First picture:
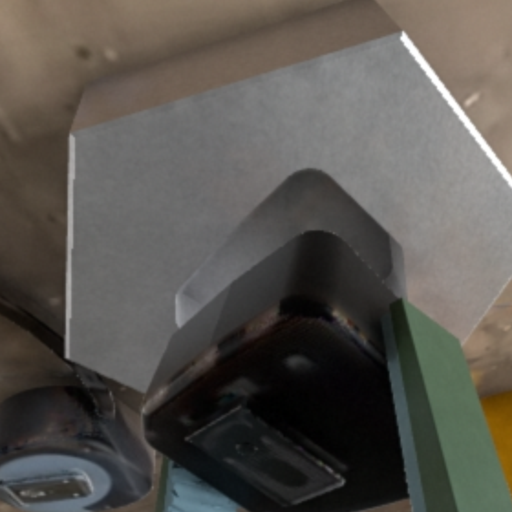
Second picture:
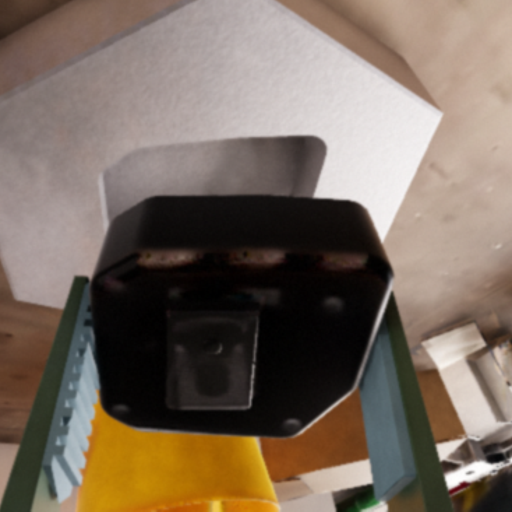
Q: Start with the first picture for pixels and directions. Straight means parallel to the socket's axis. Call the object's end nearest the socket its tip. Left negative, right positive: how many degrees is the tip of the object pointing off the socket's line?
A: 16°

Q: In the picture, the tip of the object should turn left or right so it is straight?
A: left

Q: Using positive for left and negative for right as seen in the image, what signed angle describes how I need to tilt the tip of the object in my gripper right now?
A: 16°

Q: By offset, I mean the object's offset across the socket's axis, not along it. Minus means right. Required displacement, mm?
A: -2.0 mm

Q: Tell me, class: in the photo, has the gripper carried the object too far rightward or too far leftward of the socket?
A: It has carried it too far leftward.

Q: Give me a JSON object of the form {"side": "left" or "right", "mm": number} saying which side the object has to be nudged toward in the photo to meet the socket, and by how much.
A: {"side": "right", "mm": 2.0}

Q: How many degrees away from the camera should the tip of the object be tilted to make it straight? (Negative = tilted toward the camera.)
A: -5°

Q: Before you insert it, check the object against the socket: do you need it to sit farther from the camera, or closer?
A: Farther
